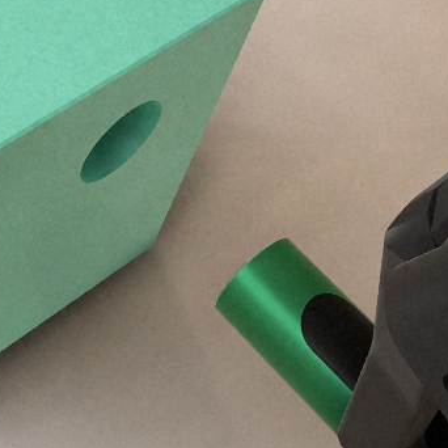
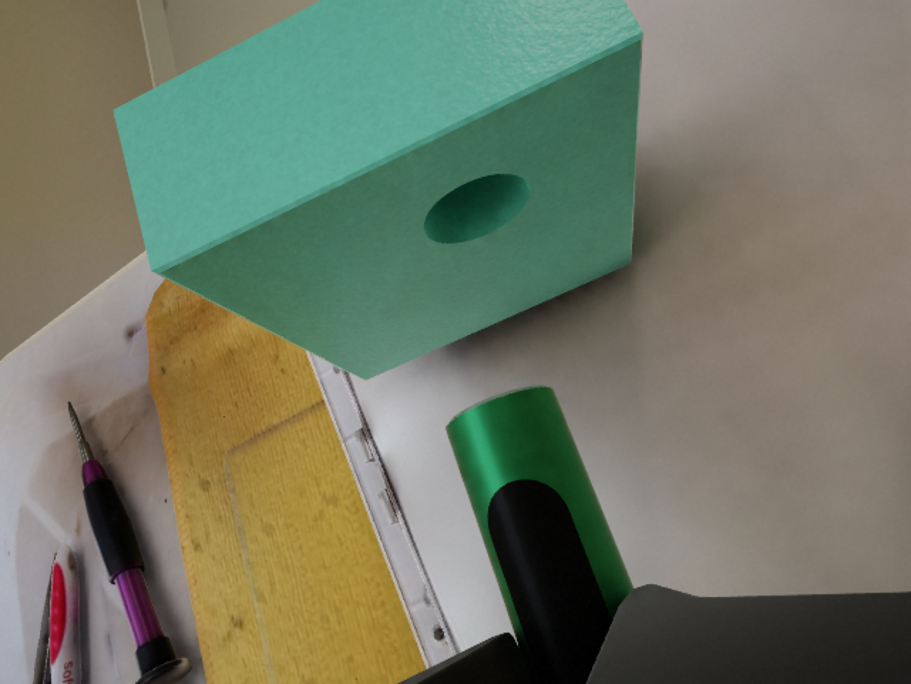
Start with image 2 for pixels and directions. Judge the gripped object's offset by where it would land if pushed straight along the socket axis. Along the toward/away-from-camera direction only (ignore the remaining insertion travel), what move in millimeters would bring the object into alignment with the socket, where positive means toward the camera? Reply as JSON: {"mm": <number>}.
{"mm": -10.0}

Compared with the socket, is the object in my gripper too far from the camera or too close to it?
It's too close to the camera.

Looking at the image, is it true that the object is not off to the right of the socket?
Yes
